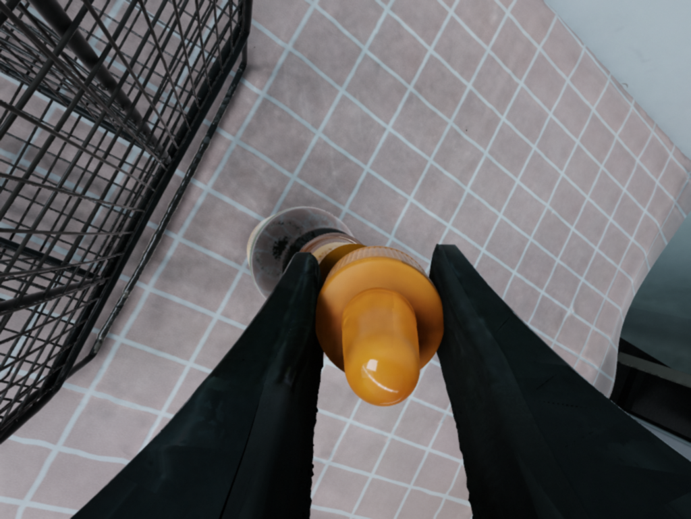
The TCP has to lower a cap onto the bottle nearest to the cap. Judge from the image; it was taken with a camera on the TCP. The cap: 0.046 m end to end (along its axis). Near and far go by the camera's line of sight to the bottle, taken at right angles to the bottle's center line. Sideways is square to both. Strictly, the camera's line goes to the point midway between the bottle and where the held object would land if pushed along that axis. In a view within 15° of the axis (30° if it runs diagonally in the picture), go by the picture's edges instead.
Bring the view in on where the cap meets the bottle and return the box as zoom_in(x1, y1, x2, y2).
zoom_in(260, 110, 650, 500)
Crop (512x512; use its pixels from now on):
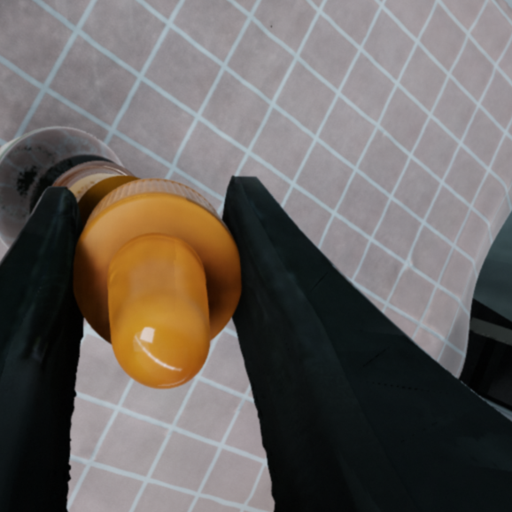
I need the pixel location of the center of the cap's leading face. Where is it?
(153, 250)
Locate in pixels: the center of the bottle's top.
(122, 229)
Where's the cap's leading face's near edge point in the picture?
(92, 212)
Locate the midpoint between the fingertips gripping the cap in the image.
(151, 213)
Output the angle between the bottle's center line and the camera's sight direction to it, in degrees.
23°
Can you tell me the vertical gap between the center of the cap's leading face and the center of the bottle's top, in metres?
0.009 m
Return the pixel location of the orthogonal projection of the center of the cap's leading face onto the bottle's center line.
(136, 236)
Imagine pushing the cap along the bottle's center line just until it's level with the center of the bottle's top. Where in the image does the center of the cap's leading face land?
(138, 242)
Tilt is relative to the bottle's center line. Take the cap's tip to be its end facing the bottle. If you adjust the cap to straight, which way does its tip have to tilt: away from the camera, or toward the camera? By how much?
Toward the camera, 21 degrees
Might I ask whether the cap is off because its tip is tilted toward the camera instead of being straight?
No
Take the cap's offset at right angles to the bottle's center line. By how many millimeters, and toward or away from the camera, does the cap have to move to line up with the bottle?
5 mm toward the camera.
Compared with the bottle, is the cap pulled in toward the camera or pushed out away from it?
Pushed out
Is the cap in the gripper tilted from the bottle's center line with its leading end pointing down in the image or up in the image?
up
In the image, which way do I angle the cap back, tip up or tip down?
Tip down
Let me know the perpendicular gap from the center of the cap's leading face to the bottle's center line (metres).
0.005 m
